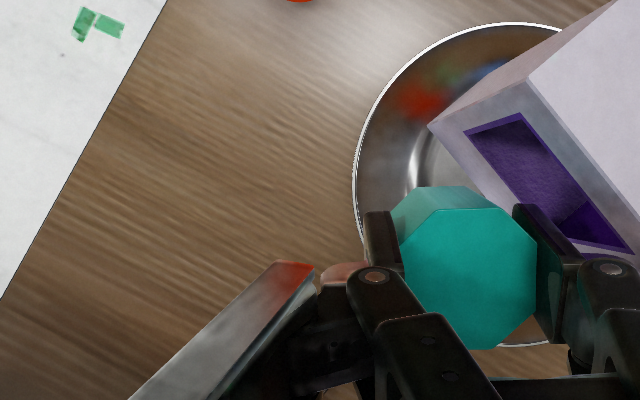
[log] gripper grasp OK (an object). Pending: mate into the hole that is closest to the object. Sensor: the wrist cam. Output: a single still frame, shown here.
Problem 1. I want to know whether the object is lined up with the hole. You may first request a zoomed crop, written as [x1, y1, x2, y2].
[310, 0, 640, 330]
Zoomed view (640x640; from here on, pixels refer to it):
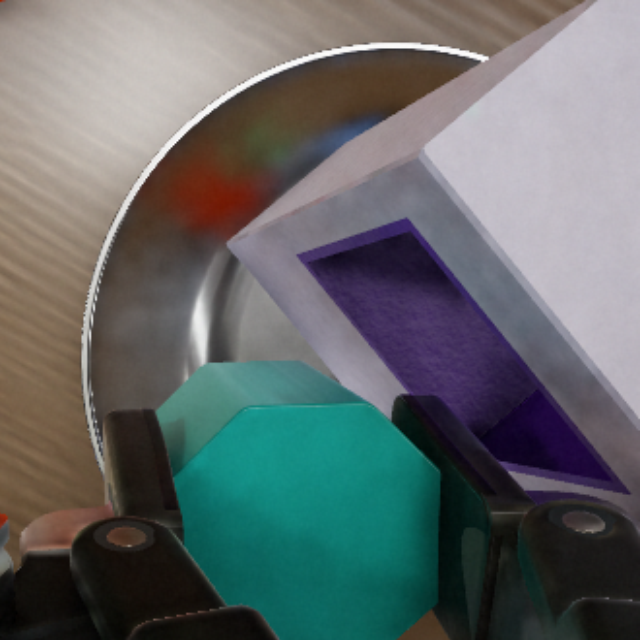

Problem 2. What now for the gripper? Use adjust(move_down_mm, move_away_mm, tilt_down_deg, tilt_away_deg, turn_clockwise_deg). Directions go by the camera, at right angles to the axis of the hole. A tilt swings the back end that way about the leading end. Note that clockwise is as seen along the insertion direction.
adjust(0.5, -0.1, -4, -10, -3)

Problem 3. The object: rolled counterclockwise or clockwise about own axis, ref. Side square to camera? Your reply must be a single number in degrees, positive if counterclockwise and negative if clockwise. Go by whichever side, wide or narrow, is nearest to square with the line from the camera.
-18
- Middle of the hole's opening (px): x=440, y=358
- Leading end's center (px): x=369, y=413
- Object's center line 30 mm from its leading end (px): x=221, y=556
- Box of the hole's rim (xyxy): [306, 230, 614, 482]
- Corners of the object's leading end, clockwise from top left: x=296, y=353, x=363, y=394, x=460, y=490, x=373, y=429
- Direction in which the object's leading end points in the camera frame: [0.69, -0.71, -0.13]
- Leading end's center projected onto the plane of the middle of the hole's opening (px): x=437, y=355
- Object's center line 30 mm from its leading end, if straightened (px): x=211, y=546
